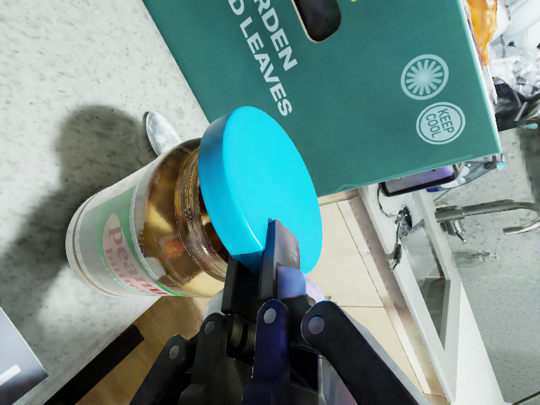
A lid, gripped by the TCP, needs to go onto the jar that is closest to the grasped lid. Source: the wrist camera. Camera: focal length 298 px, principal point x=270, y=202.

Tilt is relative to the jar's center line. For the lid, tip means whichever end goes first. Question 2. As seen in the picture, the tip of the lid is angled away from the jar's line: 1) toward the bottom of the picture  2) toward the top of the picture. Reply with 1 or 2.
1
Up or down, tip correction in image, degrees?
Up 5°
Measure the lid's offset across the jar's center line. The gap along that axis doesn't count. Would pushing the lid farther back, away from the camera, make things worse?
No
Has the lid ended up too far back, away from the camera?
No
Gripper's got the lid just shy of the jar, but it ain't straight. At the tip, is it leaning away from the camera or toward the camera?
Toward
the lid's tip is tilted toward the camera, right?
yes
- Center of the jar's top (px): x=254, y=204
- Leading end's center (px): x=259, y=196
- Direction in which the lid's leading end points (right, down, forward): [-0.82, 0.32, 0.47]
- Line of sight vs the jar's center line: 47°
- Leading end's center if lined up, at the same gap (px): x=268, y=200
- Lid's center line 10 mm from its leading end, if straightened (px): x=272, y=192
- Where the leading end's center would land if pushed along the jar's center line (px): x=245, y=200
